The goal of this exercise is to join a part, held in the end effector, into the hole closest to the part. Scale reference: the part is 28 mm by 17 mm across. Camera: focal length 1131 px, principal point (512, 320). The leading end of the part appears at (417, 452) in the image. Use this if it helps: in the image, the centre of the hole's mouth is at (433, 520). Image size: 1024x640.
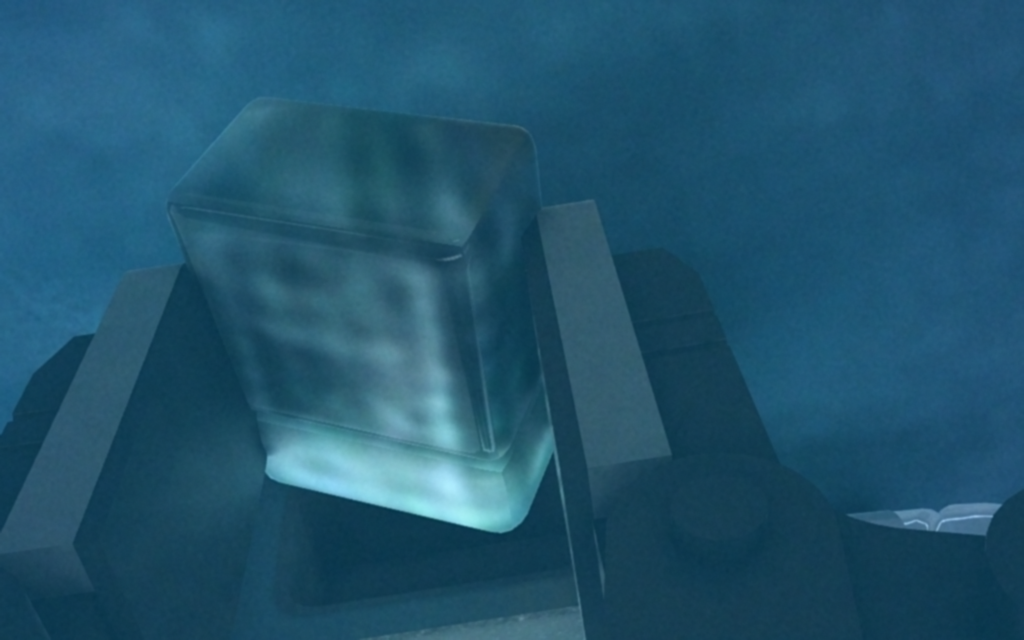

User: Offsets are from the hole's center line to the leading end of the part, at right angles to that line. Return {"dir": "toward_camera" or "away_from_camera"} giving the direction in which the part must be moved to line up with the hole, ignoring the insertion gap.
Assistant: {"dir": "away_from_camera"}
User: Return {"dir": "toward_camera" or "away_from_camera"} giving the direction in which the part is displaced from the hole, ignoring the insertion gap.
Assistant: {"dir": "toward_camera"}
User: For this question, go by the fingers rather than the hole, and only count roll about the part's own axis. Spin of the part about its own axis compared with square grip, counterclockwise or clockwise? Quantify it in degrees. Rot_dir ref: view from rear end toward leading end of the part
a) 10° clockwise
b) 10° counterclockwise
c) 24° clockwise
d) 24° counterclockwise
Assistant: c
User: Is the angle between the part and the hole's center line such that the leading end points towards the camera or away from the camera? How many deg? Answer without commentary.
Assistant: 12° away
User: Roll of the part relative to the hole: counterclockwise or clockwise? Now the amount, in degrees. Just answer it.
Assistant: 26° clockwise
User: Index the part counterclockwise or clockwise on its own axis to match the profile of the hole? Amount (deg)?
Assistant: 26° counterclockwise
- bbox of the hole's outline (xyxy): [283, 441, 587, 611]
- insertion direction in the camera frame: [0.13, 0.84, 0.52]
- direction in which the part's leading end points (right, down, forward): [0.10, 0.72, 0.68]
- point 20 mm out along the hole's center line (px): (402, 376)
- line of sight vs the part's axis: 41°
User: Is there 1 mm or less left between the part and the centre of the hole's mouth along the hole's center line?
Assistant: no
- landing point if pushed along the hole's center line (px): (442, 567)
